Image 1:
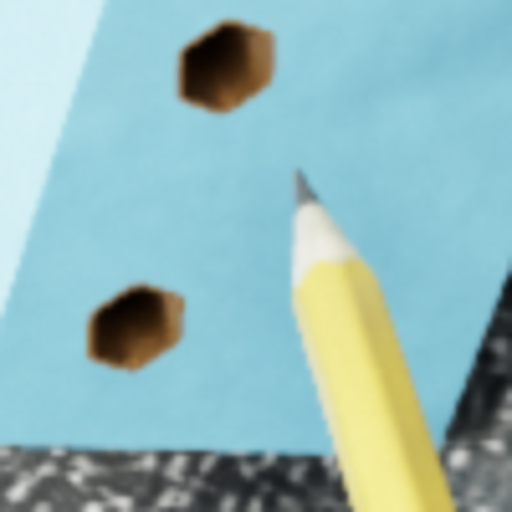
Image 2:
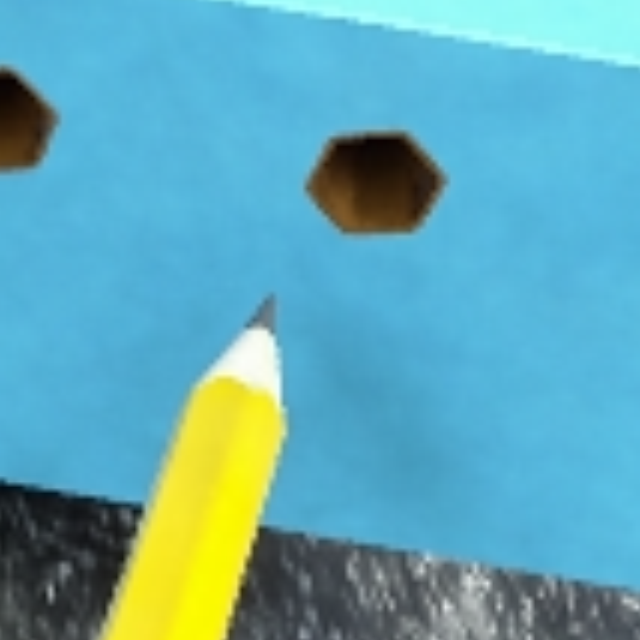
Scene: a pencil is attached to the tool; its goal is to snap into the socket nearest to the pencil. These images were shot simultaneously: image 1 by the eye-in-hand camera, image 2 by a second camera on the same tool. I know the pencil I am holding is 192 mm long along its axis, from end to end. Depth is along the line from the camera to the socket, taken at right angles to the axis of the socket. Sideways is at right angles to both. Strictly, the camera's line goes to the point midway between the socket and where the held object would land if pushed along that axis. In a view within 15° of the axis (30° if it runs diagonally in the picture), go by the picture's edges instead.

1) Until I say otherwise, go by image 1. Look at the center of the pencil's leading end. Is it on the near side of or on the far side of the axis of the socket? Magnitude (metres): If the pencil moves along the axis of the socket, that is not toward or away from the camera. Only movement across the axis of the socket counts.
Far side, 0.008 m

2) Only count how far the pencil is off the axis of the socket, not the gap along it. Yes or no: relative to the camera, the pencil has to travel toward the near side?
Yes

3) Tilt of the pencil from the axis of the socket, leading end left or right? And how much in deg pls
Right, 9 degrees

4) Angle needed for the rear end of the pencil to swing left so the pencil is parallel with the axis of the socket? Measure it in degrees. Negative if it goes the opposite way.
-9

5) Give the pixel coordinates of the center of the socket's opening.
(226, 66)

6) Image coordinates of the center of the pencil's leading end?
(296, 171)

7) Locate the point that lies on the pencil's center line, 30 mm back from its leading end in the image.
(377, 423)

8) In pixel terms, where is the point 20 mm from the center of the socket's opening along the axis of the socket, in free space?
(308, 205)

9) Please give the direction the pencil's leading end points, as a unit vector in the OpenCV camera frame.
[-0.18, -0.50, 0.85]

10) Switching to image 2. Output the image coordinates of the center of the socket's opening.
(375, 184)

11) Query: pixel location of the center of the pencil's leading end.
(271, 298)

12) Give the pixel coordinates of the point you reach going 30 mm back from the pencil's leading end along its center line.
(186, 561)

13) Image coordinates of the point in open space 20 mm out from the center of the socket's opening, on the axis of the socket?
(353, 378)

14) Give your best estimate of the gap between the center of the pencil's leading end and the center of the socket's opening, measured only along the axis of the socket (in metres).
0.007 m

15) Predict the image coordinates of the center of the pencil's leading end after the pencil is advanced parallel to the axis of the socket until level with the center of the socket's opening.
(280, 239)

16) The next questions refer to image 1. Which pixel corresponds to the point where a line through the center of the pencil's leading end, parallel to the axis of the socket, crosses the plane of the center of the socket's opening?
(270, 127)

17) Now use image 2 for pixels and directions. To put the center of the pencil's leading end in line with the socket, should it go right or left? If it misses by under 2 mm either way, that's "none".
Right

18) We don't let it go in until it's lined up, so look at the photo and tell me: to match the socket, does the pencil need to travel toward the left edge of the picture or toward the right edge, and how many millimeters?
Toward the right edge, 6 mm
